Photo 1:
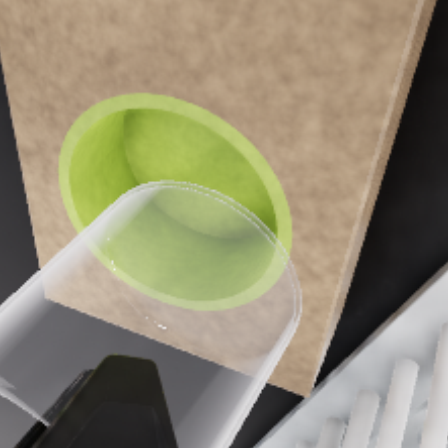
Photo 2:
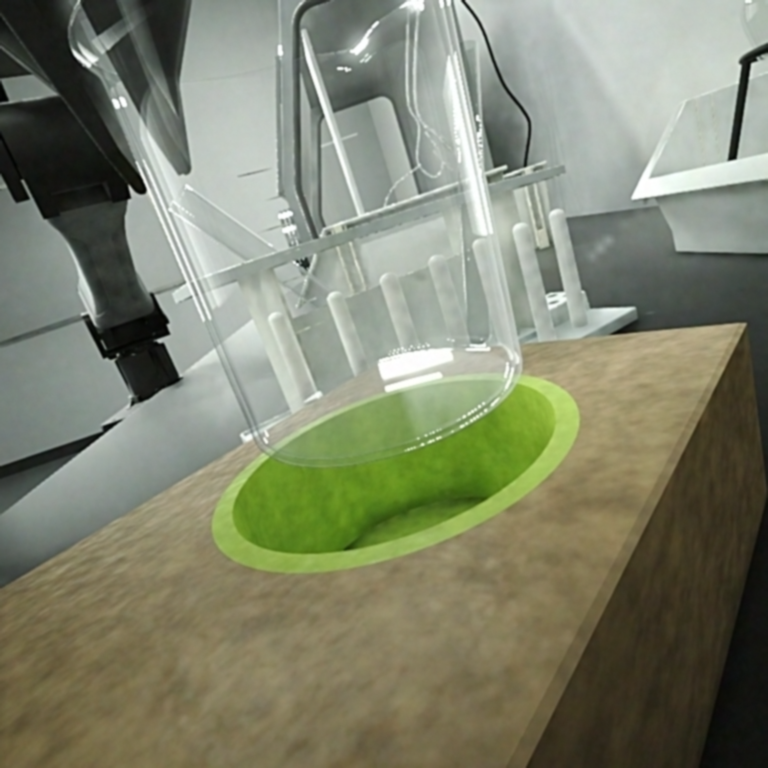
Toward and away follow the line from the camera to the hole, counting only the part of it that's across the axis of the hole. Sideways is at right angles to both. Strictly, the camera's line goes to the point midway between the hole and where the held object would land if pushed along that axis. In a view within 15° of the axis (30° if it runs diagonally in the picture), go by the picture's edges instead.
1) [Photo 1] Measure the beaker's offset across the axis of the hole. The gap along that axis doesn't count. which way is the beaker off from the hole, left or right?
right

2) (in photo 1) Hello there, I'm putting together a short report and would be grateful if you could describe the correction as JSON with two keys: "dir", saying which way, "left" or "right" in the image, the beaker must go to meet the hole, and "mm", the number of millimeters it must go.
{"dir": "left", "mm": 19.7}

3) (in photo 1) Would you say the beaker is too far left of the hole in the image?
No

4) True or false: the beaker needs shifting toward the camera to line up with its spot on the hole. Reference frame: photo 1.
True

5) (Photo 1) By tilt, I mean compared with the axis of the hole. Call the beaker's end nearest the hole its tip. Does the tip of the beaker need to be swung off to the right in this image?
No.
